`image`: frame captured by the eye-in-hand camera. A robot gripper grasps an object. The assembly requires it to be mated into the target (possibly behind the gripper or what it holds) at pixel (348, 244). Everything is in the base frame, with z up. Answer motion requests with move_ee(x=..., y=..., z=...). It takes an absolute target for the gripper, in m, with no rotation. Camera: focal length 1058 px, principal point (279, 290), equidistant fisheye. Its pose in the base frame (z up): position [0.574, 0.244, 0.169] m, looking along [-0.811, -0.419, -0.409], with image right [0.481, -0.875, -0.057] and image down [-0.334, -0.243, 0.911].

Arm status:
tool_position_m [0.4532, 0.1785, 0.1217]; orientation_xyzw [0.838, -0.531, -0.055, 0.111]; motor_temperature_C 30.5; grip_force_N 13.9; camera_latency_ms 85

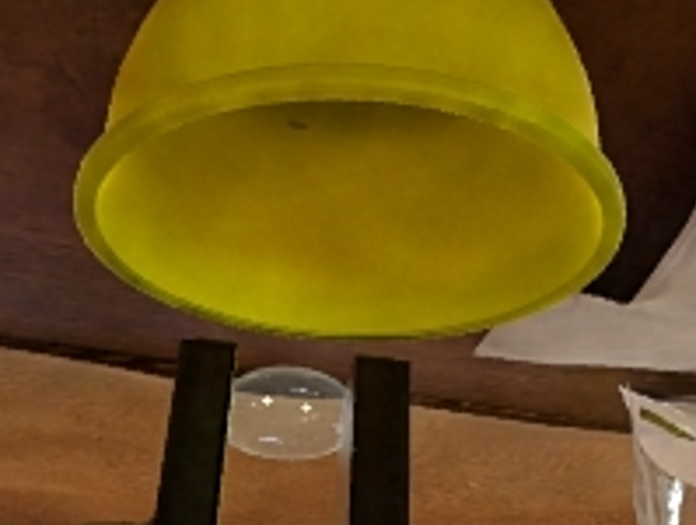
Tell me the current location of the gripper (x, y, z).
[0.4532, 0.1785, 0.1217]
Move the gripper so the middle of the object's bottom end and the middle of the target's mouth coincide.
move_ee(x=0.4862, y=0.1898, z=0.1178)
